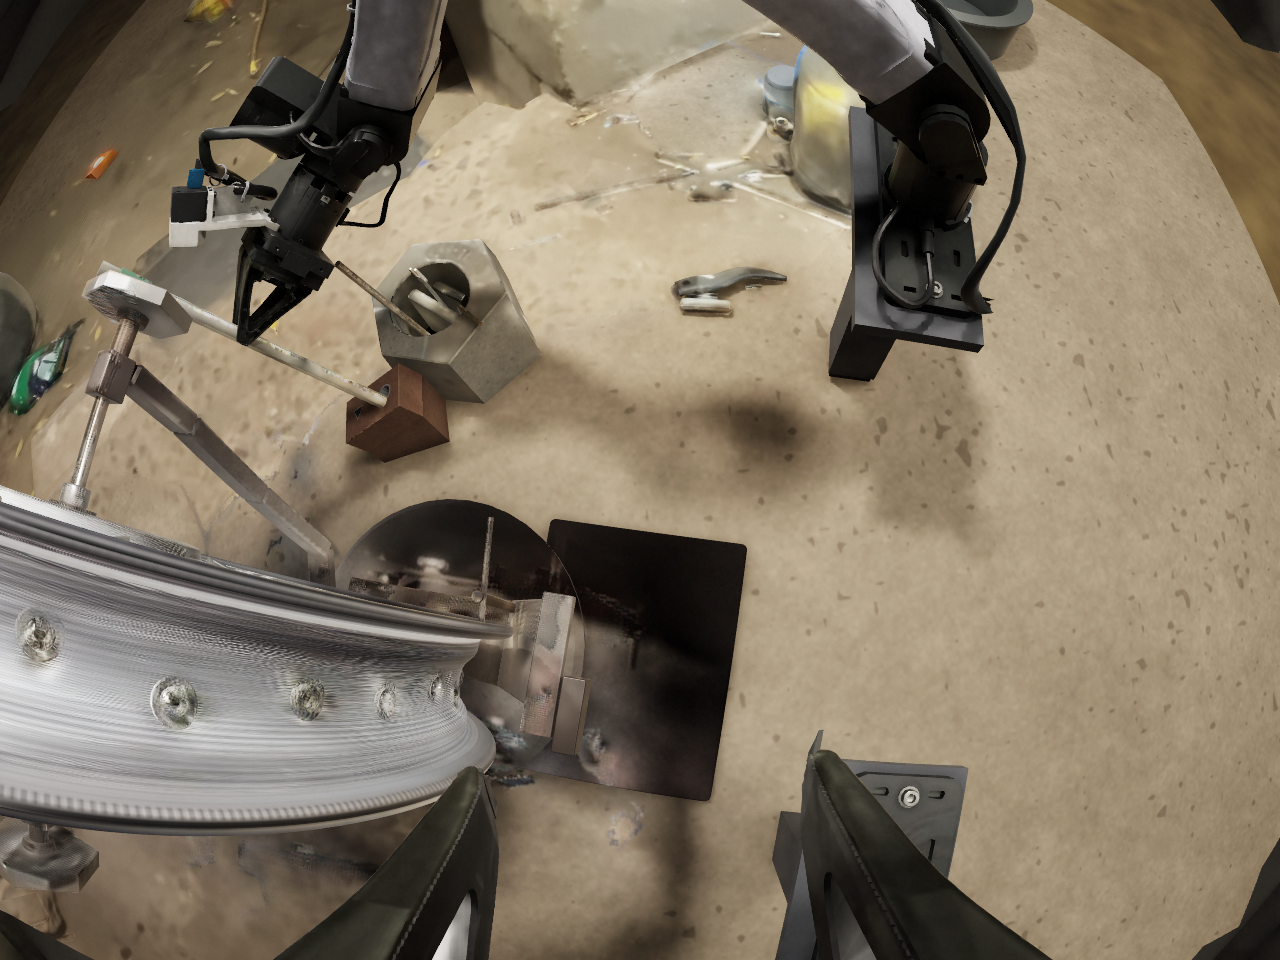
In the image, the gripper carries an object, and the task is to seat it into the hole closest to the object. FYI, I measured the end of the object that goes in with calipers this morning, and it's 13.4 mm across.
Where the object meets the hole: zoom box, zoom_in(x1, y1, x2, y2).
zoom_in(330, 360, 430, 460)
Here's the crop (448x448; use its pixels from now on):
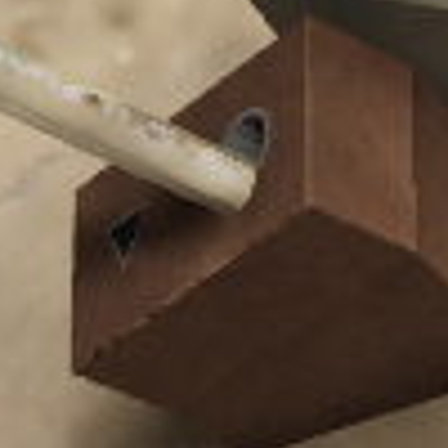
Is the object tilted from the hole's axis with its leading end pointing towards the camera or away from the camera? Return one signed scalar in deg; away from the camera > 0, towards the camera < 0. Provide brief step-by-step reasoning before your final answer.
If it were straight, the object would be seen about 58° from end-on
It's seen about 59° from end-on
Its back end leans 59 - 58 = 1° away from the camera, so its leading end points towards the camera
Answer: -1
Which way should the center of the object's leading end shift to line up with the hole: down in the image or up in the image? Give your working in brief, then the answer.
Leading end at (236, 187), hole at (243, 148)
Gap along the axis ≈ 1.0 mm
Pushed straight in, it lands at (239, 188)
Its miss has a component of 38.5 px down in the image
Scale that way ≈ 4.43 px/mm
Offset = 38.5 / 4.43 = 8.7 mm
Answer: up
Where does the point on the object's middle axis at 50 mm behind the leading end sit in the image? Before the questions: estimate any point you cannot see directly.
(62, 106)
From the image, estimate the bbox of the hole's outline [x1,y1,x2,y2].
[221, 114, 265, 182]
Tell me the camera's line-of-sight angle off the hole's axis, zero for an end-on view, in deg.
59°
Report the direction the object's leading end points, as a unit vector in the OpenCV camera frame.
[0.51, 0.28, 0.82]
